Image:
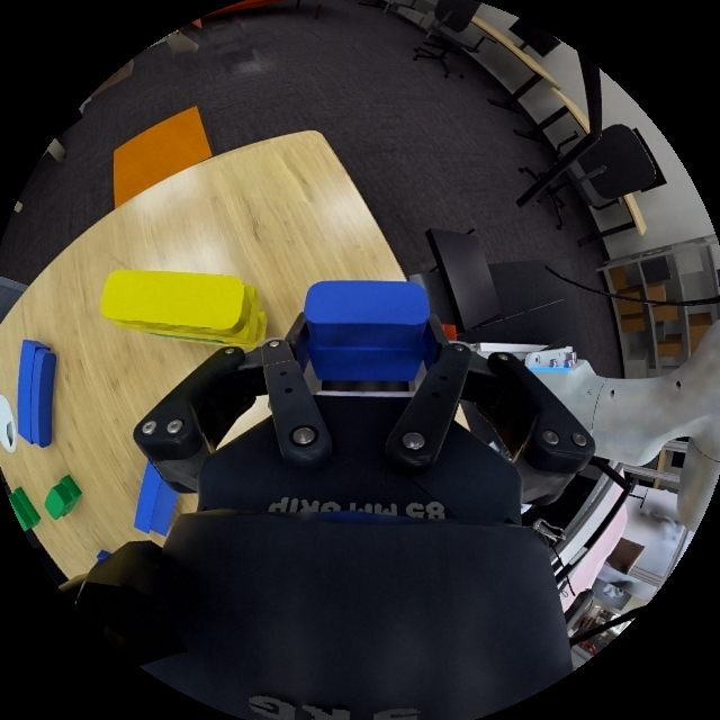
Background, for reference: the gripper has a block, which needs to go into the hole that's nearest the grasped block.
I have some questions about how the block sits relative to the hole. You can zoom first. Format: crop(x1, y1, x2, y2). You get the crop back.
crop(260, 260, 470, 470)
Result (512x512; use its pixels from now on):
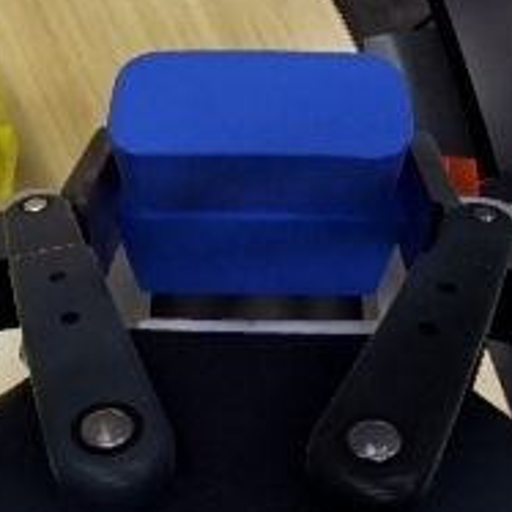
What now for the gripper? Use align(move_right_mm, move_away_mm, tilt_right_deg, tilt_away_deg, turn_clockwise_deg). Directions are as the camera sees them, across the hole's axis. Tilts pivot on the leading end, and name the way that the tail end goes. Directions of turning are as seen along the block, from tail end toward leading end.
align(0.0, -3.6, 1, 3, 0)
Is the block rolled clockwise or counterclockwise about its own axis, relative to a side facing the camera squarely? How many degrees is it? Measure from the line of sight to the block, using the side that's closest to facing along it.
0°
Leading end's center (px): (258, 242)
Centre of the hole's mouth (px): (258, 264)
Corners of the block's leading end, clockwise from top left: (149, 193), (369, 195), (377, 295), (138, 292)
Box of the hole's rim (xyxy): [134, 213, 380, 320]
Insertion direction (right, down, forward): [0.00, 0.53, 0.85]
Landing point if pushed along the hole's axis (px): (258, 253)
